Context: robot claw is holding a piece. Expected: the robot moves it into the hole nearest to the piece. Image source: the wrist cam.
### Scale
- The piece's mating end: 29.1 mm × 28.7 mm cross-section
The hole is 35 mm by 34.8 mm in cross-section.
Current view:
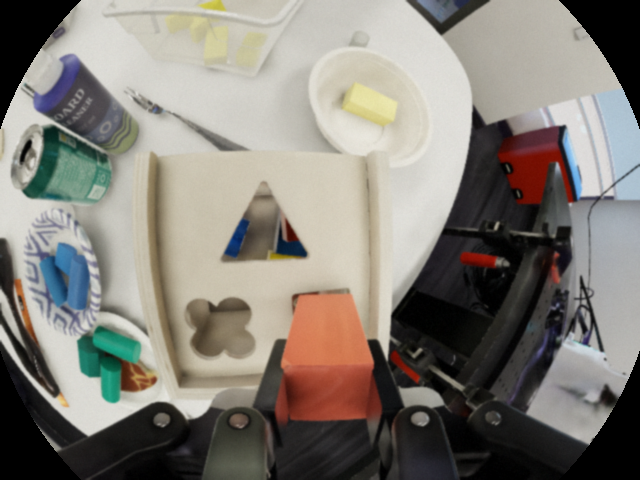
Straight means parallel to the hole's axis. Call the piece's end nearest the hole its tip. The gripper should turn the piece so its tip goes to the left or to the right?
So the tip goes to the left.

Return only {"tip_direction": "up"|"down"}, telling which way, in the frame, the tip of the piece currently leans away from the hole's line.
{"tip_direction": "up"}

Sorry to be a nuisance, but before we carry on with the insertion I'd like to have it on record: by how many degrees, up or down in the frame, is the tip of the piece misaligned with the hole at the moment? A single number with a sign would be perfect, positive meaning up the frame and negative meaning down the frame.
+5°

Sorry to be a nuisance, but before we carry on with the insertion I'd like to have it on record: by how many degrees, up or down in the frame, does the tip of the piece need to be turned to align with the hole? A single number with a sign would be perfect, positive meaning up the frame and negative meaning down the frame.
-5°

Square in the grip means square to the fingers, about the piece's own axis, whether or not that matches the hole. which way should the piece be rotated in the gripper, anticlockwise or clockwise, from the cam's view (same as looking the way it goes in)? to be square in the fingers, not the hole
clockwise

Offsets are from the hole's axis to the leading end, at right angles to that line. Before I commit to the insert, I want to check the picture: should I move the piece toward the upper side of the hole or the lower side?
Move it toward the lower side in the picture.

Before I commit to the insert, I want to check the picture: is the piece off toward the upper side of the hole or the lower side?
It's off toward the upper side in the picture.

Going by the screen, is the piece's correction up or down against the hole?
The correction is down on the screen.
